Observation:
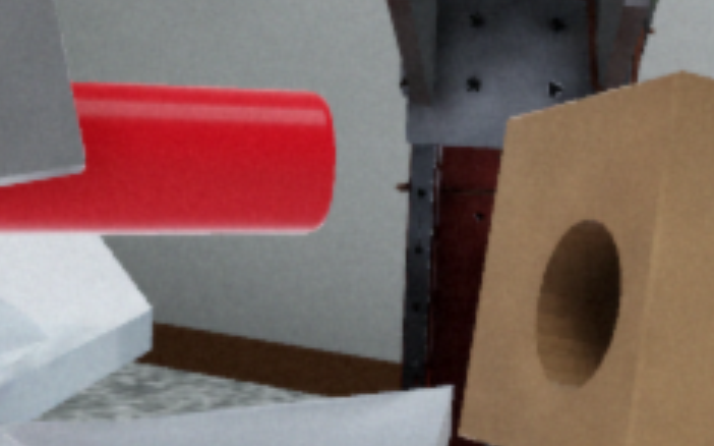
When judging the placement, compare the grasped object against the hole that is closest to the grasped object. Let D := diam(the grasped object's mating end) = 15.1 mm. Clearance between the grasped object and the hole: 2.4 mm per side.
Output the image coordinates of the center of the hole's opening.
(575, 304)
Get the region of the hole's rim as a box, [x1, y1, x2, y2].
[535, 219, 621, 391]
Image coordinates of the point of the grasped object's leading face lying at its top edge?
(320, 91)
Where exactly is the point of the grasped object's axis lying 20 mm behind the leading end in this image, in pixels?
(125, 158)
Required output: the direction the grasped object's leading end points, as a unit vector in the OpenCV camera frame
[0.94, 0.02, 0.34]
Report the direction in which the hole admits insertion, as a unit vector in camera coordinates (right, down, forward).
[0.91, 0.21, 0.35]
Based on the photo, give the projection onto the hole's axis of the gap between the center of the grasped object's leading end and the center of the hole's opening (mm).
33.2 mm
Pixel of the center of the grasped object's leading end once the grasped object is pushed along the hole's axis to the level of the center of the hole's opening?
(591, 221)
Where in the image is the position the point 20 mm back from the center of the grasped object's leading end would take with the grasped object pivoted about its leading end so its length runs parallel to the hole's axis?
(130, 121)
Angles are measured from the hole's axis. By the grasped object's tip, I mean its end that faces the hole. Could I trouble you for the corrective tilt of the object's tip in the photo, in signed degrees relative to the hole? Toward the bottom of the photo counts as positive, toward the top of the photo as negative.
+11°
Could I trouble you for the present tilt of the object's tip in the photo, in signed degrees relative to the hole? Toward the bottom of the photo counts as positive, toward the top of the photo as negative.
-11°
